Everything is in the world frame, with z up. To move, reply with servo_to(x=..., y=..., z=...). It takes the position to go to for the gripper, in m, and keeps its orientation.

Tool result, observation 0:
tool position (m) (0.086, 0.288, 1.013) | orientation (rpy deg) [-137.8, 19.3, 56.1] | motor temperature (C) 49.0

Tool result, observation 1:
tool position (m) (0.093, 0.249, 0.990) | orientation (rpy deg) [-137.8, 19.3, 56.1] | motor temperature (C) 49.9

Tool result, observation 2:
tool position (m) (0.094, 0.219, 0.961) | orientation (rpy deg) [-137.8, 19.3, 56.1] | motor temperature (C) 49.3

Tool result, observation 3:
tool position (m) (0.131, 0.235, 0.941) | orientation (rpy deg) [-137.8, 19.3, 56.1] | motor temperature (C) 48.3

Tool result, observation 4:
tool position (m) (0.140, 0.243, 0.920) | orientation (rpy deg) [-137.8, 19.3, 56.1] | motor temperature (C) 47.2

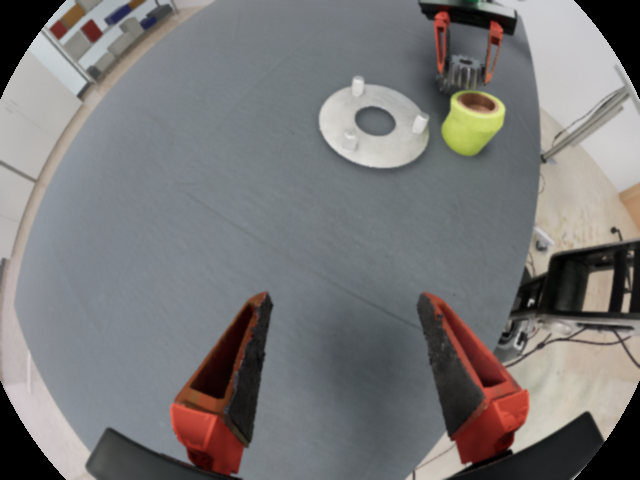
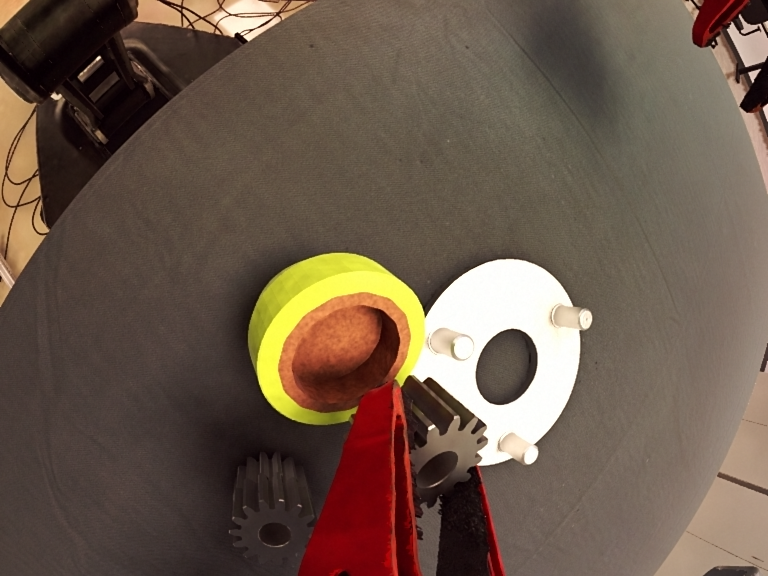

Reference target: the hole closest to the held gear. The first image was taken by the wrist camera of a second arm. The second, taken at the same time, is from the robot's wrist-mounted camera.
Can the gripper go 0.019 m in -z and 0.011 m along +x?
servo_to(x=0.151, y=0.243, z=0.901)
